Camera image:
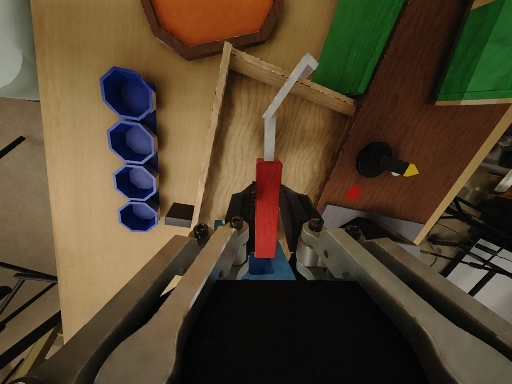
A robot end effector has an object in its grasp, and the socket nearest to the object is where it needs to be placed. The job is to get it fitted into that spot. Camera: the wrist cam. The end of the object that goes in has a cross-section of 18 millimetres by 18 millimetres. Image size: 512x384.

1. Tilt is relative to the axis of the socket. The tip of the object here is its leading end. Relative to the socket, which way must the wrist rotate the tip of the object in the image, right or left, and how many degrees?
Left, 6 degrees
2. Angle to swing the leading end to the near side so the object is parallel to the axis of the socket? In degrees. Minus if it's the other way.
+1
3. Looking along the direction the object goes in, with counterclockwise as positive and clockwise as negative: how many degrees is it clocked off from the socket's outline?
-8°
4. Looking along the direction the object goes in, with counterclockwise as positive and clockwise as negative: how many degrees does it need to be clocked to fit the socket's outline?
8°
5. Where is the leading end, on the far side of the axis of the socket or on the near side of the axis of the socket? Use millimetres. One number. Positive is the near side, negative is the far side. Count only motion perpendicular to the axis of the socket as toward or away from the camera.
-8.8
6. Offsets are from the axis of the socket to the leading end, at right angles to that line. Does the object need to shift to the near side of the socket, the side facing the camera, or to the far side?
near
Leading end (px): [264, 251]
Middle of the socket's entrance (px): [260, 264]
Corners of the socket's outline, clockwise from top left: [246, 255], [269, 255], [275, 273], [249, 275]
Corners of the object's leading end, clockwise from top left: [254, 245], [273, 245], [276, 259], [254, 259]
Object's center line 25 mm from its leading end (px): [265, 228]
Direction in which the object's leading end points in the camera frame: [-0.01, 0.93, 0.37]
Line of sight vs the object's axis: 49°
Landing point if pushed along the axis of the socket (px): [263, 257]
